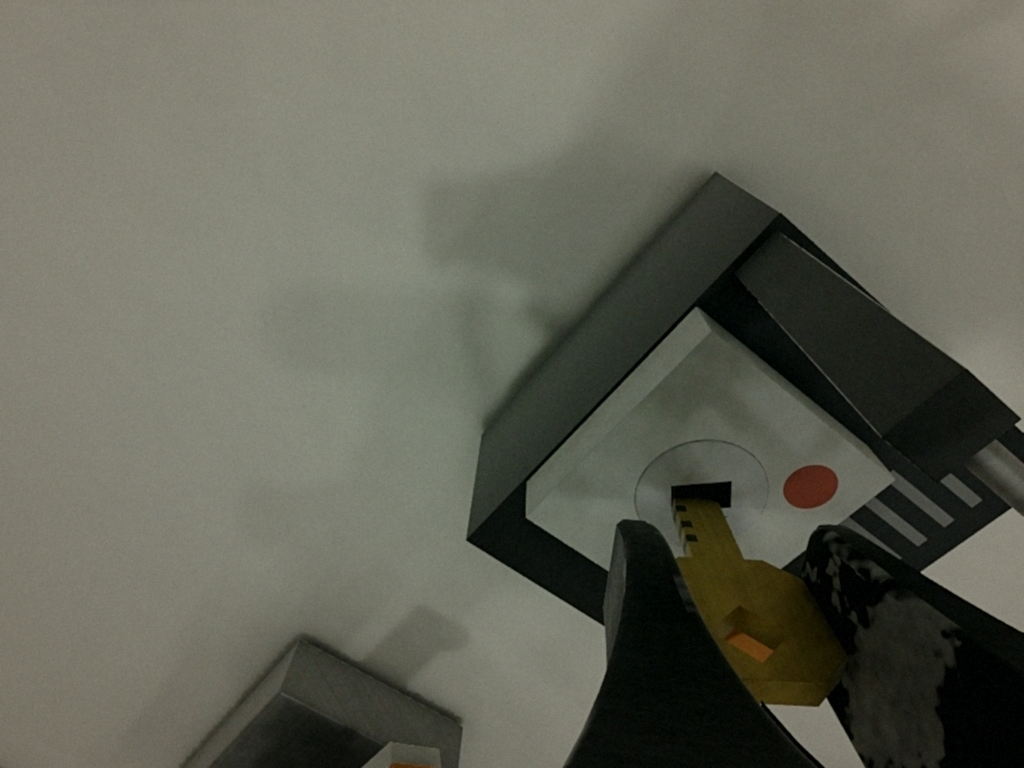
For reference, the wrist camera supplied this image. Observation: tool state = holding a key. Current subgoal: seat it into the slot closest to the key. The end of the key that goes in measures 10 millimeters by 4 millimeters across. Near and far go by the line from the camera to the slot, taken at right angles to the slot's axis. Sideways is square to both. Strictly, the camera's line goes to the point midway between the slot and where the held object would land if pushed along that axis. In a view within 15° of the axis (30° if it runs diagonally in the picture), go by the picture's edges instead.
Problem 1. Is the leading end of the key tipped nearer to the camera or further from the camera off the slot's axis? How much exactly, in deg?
5.1 deg further
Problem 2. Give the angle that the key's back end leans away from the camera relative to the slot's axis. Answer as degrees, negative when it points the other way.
-5.1
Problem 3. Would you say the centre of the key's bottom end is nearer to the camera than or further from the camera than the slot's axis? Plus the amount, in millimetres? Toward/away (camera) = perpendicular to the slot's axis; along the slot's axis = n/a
0.3 mm further
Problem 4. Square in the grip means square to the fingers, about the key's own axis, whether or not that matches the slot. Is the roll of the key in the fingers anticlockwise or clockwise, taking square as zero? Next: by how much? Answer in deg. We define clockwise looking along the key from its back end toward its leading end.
3.3 deg anticlockwise
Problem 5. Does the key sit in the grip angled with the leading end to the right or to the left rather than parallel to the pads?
Right
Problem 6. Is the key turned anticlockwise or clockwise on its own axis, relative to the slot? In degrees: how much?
7.8 deg clockwise
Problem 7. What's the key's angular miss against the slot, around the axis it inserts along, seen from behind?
7.8 degrees clockwise
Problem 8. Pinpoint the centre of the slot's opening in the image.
x=701, y=496
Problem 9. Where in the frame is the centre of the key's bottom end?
x=692, y=501
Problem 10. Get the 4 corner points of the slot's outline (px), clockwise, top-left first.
x=673, y=488, x=728, y=483, x=728, y=505, x=674, y=509
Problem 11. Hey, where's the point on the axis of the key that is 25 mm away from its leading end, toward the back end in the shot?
x=719, y=571
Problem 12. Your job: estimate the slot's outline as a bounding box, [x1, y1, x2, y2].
[673, 483, 728, 509]
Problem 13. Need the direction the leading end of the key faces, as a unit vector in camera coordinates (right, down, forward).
[0.05, -0.36, 0.93]
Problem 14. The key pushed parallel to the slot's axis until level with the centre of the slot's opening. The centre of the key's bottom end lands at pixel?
x=691, y=500
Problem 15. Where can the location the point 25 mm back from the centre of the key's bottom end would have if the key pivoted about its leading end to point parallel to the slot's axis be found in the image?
x=719, y=580
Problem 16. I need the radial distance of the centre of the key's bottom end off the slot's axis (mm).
2.2
